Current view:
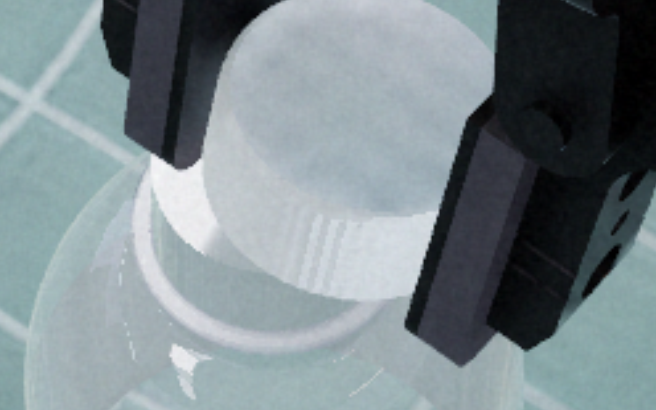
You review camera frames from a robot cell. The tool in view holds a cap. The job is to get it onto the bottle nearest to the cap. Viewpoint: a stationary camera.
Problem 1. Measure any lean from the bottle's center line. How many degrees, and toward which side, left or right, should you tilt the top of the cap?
7.4 degrees, left
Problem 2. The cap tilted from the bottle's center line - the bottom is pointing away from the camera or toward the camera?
Toward
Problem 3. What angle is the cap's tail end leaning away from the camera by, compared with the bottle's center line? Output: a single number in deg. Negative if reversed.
7.8
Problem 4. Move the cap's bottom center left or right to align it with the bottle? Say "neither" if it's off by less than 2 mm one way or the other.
Left
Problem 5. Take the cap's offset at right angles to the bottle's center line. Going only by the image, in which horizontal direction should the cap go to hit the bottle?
Leftward
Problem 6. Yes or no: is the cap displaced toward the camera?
Yes
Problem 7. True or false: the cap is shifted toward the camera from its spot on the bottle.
True
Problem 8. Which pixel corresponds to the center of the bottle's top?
[273, 162]
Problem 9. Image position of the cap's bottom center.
[348, 179]
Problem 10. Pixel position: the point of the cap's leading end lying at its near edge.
[349, 302]
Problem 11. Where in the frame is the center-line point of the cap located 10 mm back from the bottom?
[363, 119]
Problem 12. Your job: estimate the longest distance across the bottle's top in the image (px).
250
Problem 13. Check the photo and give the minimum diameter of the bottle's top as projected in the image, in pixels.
216
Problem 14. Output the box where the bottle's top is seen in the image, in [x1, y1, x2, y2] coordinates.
[148, 55, 398, 272]
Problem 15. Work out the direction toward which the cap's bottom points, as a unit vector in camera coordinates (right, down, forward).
[-0.10, 0.58, 0.81]
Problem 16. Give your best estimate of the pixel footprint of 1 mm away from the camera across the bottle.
8.3
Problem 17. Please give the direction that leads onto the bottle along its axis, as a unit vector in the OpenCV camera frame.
[0.03, 0.48, 0.88]
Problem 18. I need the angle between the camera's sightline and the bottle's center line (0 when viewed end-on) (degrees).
29.4
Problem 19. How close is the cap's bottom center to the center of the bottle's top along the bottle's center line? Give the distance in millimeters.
4.8 mm
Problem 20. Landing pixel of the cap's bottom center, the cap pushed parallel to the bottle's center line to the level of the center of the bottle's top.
[347, 201]
